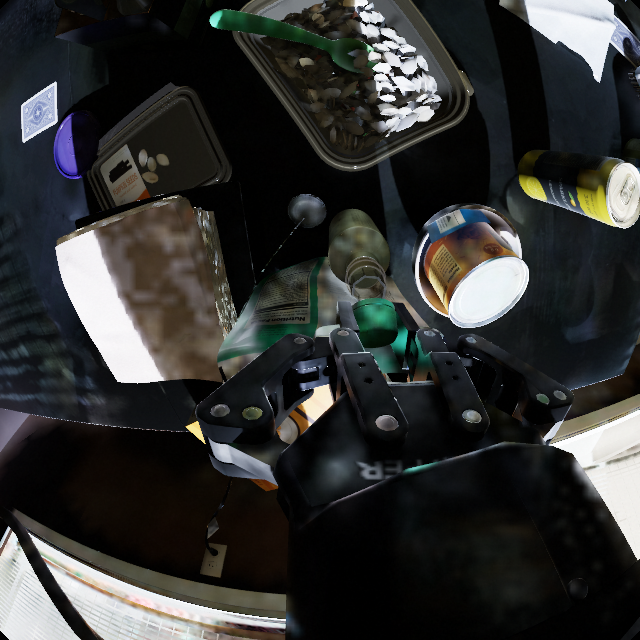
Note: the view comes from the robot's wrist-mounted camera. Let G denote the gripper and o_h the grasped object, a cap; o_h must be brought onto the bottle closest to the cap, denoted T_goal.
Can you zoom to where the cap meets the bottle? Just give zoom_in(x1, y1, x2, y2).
zoom_in(300, 250, 420, 370)
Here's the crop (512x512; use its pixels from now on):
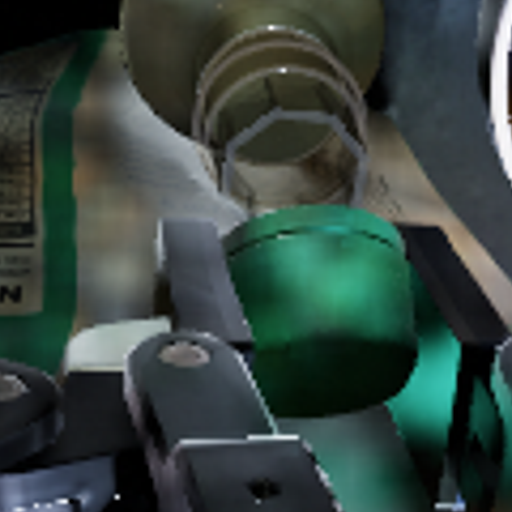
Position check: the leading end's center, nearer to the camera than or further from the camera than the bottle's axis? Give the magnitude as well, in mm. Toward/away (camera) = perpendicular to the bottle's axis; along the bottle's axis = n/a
5.7 mm further
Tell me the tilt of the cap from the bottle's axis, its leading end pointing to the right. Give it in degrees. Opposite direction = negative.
7
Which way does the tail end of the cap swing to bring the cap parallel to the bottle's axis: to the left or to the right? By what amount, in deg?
7° right
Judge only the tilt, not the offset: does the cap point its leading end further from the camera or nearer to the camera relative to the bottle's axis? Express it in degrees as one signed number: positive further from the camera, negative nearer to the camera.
-31
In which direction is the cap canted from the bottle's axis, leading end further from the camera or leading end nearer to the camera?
nearer
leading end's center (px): [306, 256]
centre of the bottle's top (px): [294, 178]
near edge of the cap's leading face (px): [285, 206]
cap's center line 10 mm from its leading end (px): [313, 326]
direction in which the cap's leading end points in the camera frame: [0.00, -0.88, 0.48]
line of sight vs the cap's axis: 60°
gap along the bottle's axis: 11.6 mm
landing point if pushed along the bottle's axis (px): [297, 217]
